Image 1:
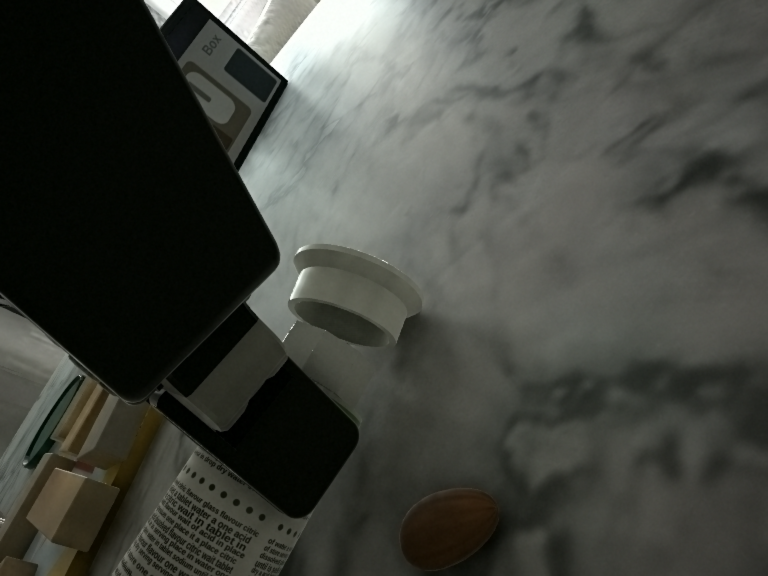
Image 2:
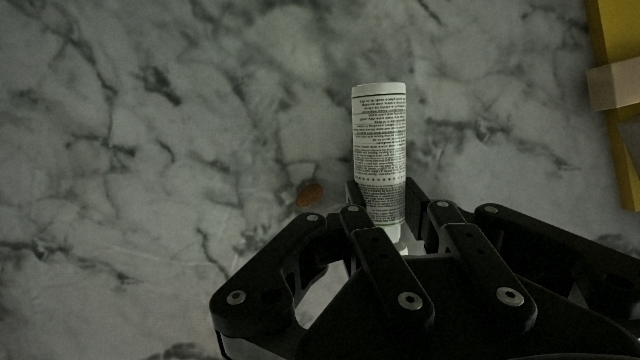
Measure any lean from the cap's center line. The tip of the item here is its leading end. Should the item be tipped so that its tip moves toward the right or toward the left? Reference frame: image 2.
Its tip should move toward the right.
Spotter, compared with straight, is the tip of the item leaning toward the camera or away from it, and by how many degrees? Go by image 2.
Away from the camera, 8°
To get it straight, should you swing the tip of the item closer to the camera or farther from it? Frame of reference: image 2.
closer
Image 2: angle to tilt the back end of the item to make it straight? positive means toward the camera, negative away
-8°
